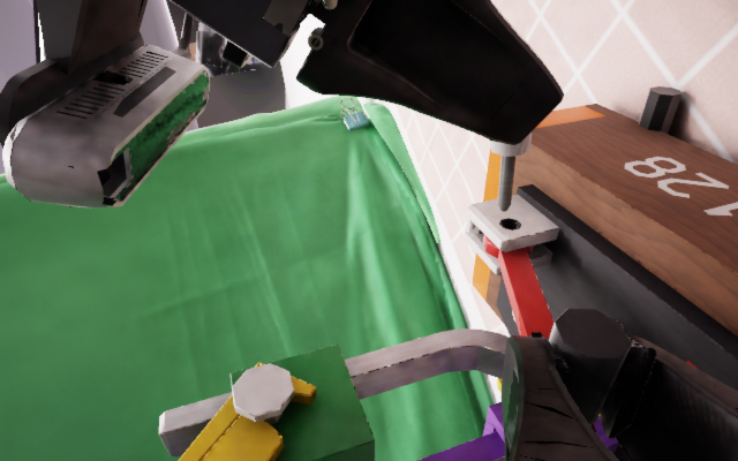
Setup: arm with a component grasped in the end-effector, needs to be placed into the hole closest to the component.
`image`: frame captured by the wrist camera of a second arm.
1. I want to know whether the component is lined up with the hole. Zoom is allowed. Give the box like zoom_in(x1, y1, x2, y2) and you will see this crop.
zoom_in(430, 110, 560, 240)
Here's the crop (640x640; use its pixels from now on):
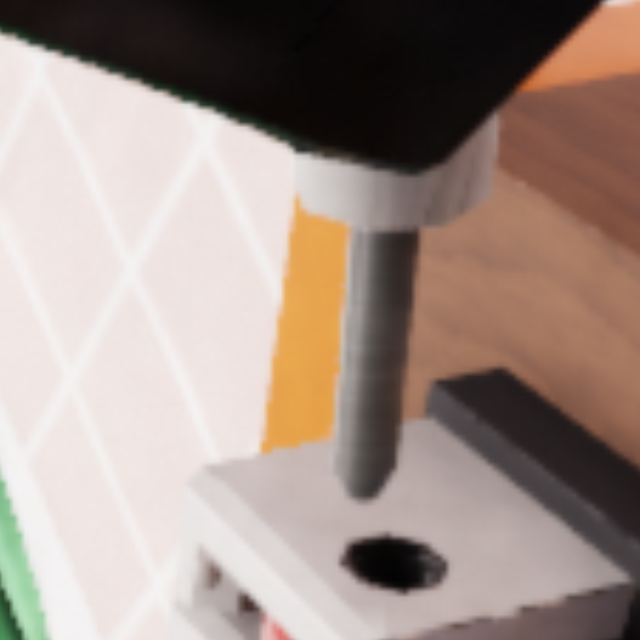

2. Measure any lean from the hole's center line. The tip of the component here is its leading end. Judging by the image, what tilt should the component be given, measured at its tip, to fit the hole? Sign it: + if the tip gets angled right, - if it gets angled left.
-4°

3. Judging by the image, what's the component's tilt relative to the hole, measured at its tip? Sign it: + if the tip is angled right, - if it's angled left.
4°

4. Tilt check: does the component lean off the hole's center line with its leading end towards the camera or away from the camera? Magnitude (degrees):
Away, 2 deg
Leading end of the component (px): [361, 494]
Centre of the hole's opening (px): [394, 564]
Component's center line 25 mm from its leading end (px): [387, 204]
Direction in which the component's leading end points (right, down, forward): [0.10, 0.81, 0.57]
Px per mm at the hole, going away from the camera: 6.8
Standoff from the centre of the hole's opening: 6 mm
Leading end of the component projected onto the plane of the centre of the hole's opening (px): [350, 558]
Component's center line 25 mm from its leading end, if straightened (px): [410, 201]
